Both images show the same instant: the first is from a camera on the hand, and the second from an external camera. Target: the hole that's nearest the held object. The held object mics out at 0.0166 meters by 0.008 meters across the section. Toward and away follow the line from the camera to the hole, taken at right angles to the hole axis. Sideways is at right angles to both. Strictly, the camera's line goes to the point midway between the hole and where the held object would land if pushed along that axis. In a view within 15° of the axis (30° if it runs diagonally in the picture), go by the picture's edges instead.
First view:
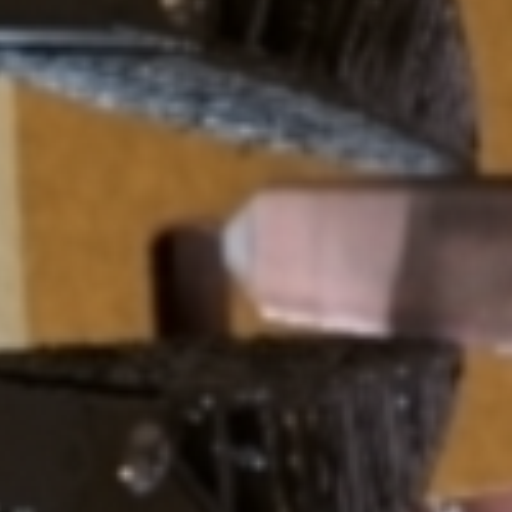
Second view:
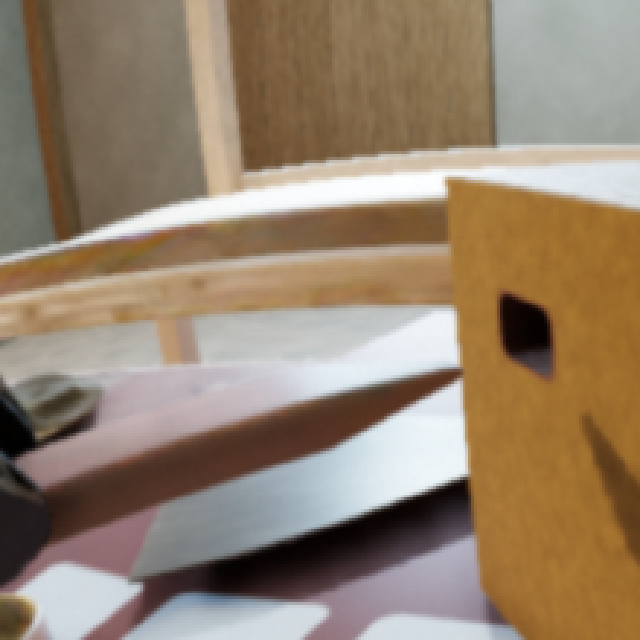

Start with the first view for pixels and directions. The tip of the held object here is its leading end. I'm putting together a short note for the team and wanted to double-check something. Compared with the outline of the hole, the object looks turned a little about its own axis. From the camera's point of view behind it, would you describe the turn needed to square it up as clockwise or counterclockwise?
Counterclockwise
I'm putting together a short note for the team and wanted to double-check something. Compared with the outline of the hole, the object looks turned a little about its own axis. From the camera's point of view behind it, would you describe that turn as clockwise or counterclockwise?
Clockwise
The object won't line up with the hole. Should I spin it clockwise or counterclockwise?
Spin it 5° counterclockwise.
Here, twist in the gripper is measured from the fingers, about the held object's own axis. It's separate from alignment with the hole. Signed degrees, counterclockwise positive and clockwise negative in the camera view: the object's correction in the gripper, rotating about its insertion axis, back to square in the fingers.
-4°
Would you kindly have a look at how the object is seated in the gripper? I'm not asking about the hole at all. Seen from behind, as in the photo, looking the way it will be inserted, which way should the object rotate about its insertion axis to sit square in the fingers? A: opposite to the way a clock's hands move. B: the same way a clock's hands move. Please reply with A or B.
B
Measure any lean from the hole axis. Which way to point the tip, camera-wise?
Toward the camera.
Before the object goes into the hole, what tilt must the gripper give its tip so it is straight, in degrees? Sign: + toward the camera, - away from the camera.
+2°
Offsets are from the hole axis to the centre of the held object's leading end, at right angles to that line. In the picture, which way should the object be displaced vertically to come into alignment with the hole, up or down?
Down
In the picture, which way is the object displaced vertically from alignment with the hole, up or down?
Up
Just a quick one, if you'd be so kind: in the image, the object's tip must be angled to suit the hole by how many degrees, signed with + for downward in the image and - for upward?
-4°
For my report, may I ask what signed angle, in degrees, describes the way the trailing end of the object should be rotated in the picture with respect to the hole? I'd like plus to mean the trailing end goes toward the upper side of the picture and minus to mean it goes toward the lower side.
-4°
